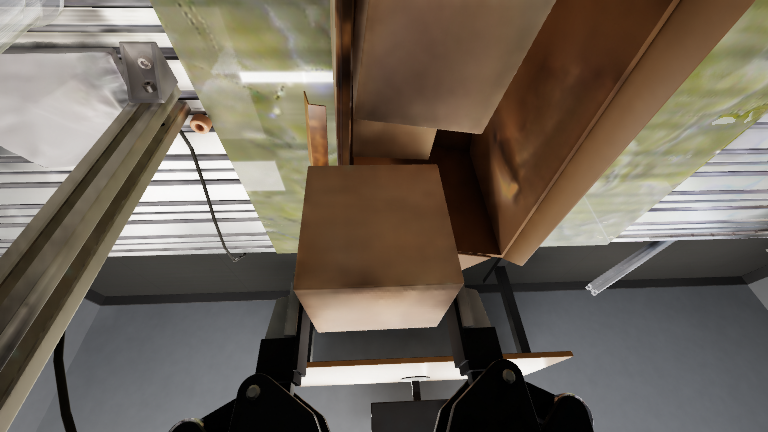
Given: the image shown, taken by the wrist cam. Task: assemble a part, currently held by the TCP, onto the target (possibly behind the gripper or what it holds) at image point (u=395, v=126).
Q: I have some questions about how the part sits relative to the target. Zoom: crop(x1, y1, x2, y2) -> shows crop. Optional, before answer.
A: crop(190, 0, 560, 370)
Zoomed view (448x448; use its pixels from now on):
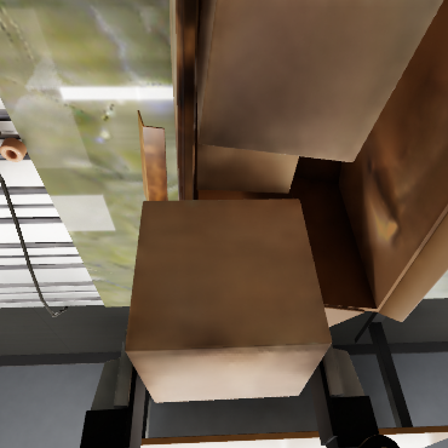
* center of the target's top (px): (249, 153)
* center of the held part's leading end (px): (222, 244)
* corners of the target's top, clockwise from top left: (197, 102), (313, 110), (289, 192), (196, 189)
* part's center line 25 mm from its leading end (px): (224, 296)
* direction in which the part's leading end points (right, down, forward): [-0.06, -0.82, 0.57]
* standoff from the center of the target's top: 66 mm
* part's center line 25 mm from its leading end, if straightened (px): (223, 295)
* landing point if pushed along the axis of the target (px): (219, 147)
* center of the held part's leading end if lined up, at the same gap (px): (259, 249)
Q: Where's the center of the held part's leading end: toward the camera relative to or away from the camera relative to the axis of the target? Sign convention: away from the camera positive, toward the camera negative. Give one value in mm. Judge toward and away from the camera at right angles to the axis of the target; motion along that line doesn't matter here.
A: -5
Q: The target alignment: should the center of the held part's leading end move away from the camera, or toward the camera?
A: away
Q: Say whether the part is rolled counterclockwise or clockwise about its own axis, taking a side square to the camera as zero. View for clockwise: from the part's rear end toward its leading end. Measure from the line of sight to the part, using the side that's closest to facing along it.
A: clockwise
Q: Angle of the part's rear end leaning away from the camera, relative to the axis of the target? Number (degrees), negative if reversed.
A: +1
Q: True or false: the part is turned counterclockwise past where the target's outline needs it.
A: True
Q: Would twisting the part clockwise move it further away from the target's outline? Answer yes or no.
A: No
